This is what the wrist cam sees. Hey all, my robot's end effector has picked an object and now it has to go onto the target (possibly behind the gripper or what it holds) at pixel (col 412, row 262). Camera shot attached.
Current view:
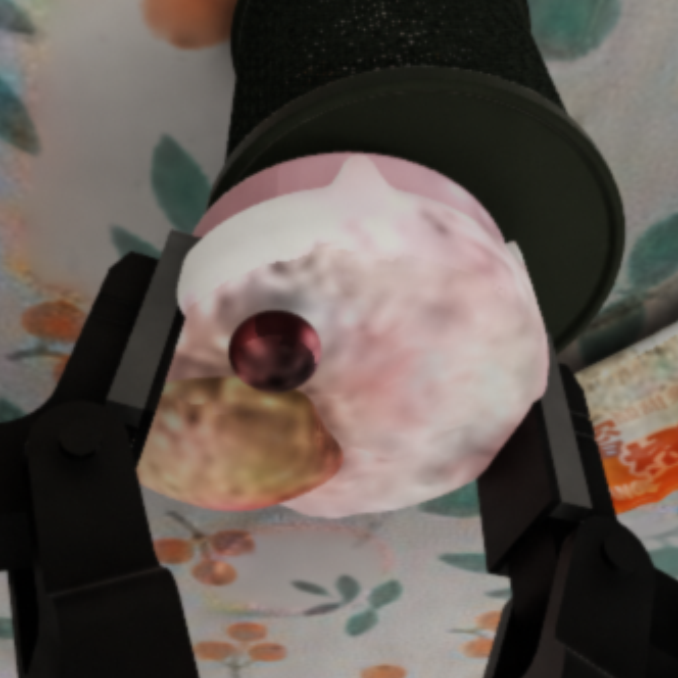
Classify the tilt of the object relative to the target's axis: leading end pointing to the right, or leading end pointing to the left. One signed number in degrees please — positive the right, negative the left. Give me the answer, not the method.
+0.2

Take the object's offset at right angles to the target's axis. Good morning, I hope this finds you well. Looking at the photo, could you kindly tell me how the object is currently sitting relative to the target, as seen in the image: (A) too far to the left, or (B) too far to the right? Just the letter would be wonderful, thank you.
A

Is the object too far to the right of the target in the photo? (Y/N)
N

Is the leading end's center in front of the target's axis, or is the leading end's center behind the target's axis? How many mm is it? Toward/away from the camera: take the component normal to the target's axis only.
In front, 2.6 mm

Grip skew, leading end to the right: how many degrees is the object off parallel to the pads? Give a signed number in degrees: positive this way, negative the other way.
-2.2

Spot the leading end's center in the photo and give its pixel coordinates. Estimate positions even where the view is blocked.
(345, 282)

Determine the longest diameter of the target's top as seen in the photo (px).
404 px

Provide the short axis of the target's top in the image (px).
305 px

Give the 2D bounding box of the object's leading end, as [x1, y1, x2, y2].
[183, 147, 506, 390]

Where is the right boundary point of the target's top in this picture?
(613, 244)

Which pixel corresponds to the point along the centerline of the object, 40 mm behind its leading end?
(352, 465)

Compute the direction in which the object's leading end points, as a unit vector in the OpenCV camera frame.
[-0.03, -0.54, 0.84]

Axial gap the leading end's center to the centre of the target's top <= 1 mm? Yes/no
No

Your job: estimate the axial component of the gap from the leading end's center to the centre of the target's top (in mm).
6.7 mm

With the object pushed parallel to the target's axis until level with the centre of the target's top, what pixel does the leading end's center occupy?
(344, 259)

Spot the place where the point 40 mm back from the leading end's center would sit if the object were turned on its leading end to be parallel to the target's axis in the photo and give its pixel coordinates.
(353, 465)
